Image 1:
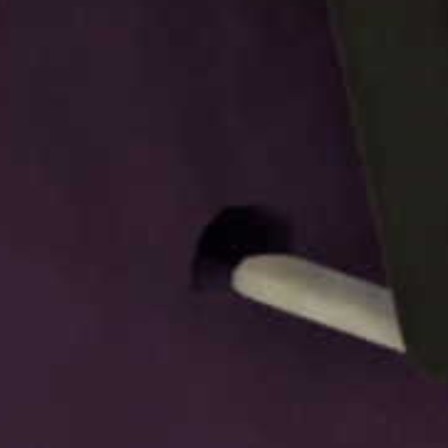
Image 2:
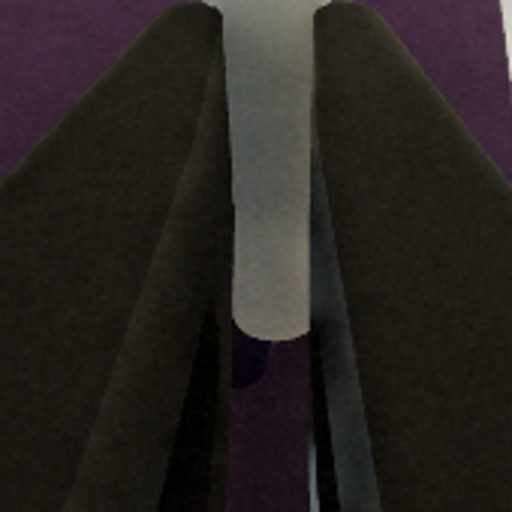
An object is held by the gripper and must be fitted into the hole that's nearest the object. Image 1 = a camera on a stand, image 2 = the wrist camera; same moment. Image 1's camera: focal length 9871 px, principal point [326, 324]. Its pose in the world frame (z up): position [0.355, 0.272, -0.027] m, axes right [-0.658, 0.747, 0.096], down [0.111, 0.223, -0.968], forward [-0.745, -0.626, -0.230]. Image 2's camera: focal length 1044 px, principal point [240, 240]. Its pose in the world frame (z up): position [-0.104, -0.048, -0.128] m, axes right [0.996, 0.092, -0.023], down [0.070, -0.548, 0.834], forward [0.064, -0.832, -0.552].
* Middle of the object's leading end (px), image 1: [242, 263]
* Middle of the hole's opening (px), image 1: [244, 246]
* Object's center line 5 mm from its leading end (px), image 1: [308, 286]
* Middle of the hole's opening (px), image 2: [211, 355]
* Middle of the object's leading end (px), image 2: [275, 337]
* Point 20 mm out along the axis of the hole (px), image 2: [232, 201]
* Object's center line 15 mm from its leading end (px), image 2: [271, 203]
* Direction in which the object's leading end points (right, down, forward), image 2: [0.04, 0.62, 0.78]
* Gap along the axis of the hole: 3.8 mm
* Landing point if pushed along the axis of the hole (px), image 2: [269, 361]
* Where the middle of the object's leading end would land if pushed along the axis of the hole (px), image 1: [197, 250]
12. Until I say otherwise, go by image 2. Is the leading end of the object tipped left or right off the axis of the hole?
Right
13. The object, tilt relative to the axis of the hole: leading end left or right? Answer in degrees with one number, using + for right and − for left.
8
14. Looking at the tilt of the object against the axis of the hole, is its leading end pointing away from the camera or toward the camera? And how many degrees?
4° toward
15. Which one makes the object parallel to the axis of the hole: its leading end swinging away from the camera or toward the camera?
Away
